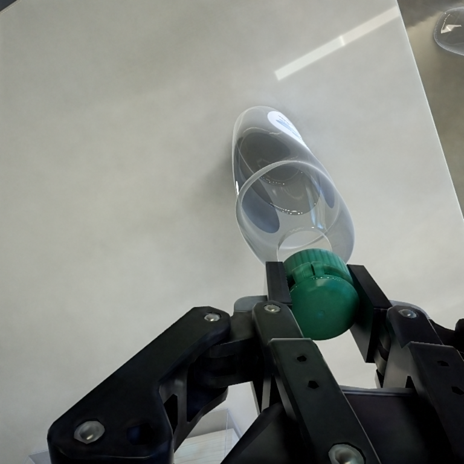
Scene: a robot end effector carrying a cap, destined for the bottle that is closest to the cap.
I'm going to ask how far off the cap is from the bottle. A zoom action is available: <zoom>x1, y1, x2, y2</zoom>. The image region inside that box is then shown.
<zoom>230, 190, 360, 320</zoom>
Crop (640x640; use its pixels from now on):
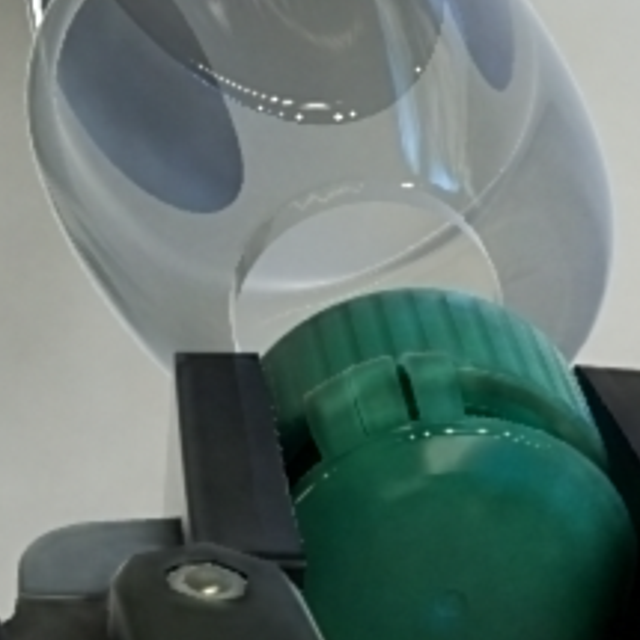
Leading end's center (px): (404, 444)
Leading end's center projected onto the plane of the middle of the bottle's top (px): (378, 360)
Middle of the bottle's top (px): (361, 300)
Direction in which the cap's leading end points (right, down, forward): [0.02, -0.42, 0.91]
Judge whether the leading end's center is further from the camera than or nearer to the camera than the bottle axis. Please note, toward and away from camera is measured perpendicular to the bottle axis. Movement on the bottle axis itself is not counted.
Further
